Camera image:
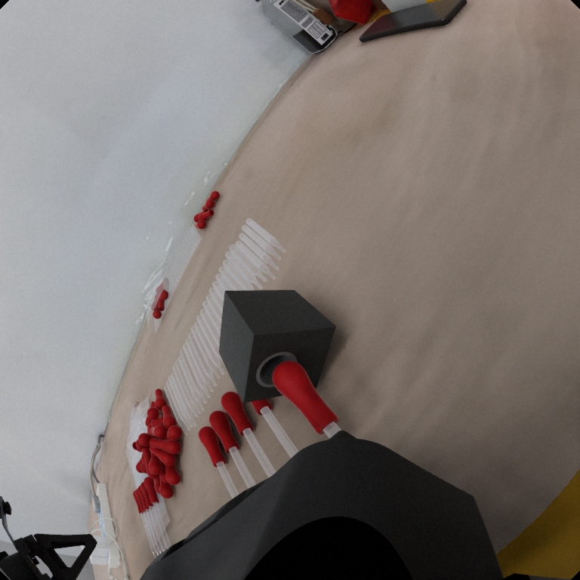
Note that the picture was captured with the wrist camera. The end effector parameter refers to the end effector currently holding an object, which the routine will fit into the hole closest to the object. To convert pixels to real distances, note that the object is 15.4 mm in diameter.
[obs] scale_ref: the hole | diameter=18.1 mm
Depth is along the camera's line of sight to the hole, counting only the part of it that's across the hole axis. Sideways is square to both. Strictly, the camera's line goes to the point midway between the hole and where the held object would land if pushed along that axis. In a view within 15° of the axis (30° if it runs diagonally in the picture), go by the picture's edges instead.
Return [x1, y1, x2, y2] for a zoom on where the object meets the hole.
[230, 320, 360, 450]
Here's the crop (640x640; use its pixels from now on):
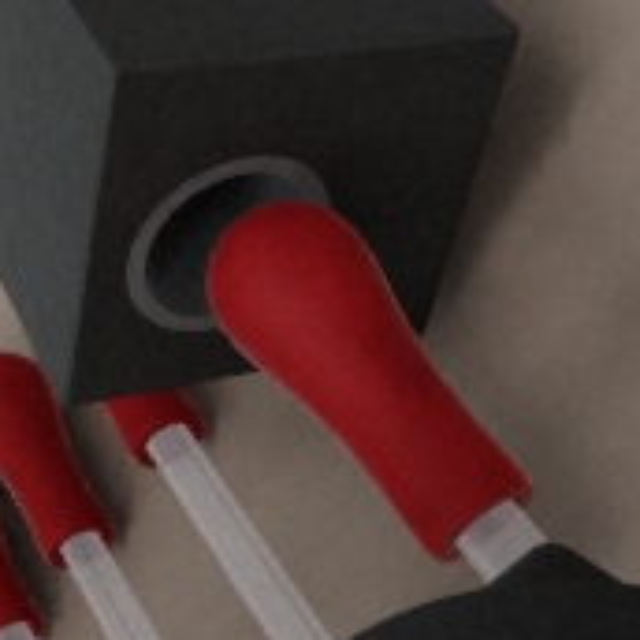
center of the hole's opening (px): (231, 247)
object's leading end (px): (246, 225)
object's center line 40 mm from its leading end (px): (504, 546)
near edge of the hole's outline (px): (193, 194)
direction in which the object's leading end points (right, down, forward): [-0.54, -0.52, 0.66]
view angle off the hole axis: 48.5 degrees
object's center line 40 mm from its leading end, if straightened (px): (475, 527)
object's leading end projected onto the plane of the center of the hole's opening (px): (240, 216)
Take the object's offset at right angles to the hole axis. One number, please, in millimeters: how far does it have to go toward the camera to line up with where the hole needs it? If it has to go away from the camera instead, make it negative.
-2.9 mm
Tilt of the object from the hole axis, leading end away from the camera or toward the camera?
toward
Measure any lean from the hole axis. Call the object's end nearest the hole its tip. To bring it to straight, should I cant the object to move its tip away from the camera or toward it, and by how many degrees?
Tip away from the camera, 11.3°
